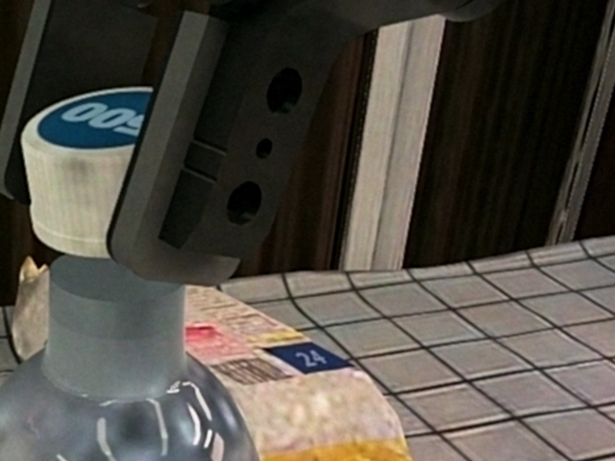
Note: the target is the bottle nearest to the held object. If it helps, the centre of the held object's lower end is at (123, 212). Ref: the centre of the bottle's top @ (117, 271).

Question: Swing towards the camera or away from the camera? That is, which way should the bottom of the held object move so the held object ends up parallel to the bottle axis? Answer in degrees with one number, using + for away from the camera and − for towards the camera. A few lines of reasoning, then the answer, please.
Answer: If it were straight, the held object would be seen about 69° from end-on
It's seen about 63° from end-on
Its back end leans 69 - 63 = 6° towards the camera, so its bottom points away from the camera
Answer: -6

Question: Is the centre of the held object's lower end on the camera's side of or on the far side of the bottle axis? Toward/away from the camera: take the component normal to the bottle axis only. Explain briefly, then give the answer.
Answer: Bottom at (123, 212), bottle at (117, 271)
Gap along the axis ≈ 13.3 mm
Pushed straight on, it lands at (121, 283)
Its miss has a component of 11.0 px towards the camera
Scale that way ≈ 2.33 px/mm
Offset = 11.0 / 2.33 = 4.7 mm
Answer: camera's side

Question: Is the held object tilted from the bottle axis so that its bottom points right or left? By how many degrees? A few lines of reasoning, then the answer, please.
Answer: Bottom at (123, 212)
10 mm back along its center line: (117, 158)
If it were straight, that would be at (125, 156)
The difference has a component of 7.8 px left
At about 6.07 px/mm, that's 7.8 / 6.07 = 1.3 mm
Its back end leans asin(1.3 / 10) = 7° that way, so its bottom points right
Answer: right, 7°

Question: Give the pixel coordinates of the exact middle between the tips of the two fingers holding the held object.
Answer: (110, 197)

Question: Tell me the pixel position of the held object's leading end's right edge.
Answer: (216, 203)

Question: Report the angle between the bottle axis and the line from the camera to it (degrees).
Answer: 66°
